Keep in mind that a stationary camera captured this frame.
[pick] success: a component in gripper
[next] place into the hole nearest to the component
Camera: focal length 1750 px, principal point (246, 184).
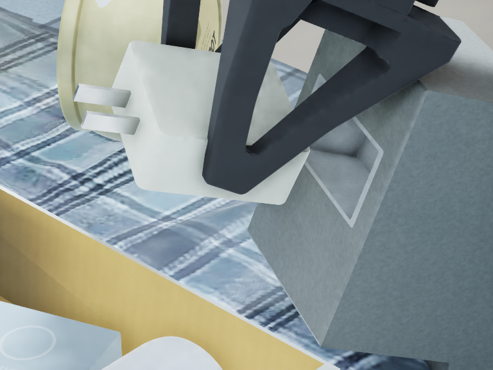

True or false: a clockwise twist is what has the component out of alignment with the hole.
True

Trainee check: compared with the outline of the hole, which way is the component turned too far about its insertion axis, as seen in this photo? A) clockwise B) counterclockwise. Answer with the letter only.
A

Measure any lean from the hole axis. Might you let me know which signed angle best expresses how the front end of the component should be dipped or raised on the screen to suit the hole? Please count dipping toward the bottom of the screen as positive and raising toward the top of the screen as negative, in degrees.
+3°

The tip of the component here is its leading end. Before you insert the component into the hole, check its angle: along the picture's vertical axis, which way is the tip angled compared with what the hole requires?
Up

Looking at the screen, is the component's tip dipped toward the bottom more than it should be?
No

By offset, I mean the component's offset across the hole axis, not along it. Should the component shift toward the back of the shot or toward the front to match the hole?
Toward the front

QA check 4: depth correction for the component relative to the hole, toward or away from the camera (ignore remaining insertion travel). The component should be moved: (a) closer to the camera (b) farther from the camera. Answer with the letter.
a

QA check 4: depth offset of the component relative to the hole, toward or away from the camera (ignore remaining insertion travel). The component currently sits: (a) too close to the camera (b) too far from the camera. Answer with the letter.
b

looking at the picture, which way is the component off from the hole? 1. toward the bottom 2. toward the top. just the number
2

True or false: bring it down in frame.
True

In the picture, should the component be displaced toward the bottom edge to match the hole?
Yes

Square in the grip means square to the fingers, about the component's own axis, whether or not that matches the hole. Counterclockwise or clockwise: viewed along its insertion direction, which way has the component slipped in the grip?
It has slipped clockwise in the grip.
